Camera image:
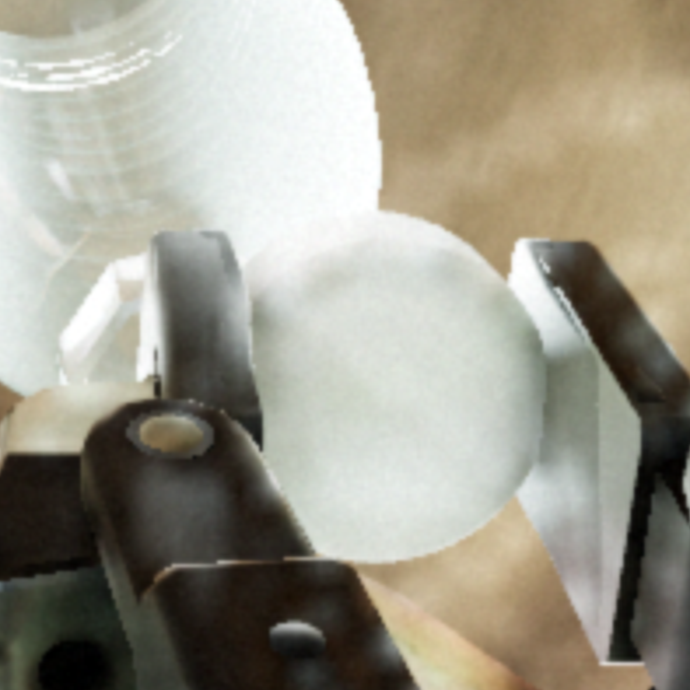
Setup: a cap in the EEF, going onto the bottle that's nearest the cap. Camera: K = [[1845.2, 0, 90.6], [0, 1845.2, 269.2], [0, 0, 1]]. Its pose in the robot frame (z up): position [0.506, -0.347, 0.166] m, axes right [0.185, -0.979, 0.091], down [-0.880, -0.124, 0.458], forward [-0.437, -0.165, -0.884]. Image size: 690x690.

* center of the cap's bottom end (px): (360, 366)
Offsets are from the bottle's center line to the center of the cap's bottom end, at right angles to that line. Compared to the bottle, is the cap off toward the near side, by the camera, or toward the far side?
Toward the near side, 0.7 mm.
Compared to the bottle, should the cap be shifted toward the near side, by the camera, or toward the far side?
Toward the far side, 0.7 mm.
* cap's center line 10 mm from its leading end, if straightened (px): (386, 424)
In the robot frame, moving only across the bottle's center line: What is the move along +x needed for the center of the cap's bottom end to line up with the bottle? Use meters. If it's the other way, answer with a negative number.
-0.0082
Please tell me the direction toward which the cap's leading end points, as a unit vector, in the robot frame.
[-0.20, -0.09, -0.98]
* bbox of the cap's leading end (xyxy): [199, 209, 520, 516]
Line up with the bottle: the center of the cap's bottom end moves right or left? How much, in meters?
0.0153 m left
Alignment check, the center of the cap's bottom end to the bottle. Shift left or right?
left
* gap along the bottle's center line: 0.0061 m
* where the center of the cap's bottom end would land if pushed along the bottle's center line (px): (346, 334)
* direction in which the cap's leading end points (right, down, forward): [-0.03, -0.26, 0.97]
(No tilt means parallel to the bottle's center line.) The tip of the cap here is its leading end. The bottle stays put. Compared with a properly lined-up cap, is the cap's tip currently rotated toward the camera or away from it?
The tip is rotated 13° away from the camera.
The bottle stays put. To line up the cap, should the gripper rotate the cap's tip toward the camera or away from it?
Rotate the tip 13° toward the camera.
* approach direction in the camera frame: [-0.09, -0.46, 0.88]
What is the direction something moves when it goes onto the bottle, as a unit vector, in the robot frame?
[0.00, 0.00, -1.00]
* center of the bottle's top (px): (195, 392)
